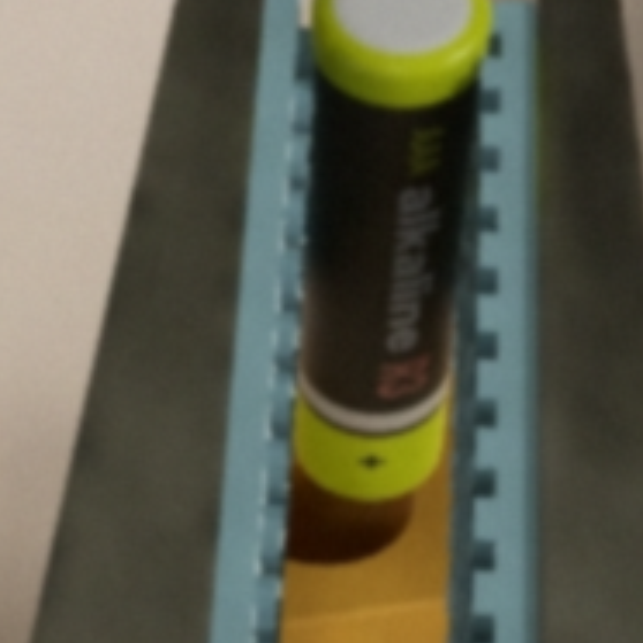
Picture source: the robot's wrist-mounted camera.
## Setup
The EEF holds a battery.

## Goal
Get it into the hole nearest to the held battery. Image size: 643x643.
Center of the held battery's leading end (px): (366, 451)
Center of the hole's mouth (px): (320, 496)
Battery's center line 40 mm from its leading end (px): (398, 55)
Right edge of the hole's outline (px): (414, 503)
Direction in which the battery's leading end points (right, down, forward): [-0.04, 0.62, 0.78]
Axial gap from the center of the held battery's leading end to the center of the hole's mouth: 4.6 mm
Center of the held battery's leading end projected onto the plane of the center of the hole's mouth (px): (363, 498)

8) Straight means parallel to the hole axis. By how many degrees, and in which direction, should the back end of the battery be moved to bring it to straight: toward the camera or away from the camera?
11°, away from the camera

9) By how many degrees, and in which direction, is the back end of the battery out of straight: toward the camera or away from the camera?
11°, toward the camera

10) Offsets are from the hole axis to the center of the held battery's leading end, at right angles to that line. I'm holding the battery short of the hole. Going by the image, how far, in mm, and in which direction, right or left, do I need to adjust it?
3.0 mm, left

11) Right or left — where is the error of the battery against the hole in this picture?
Right
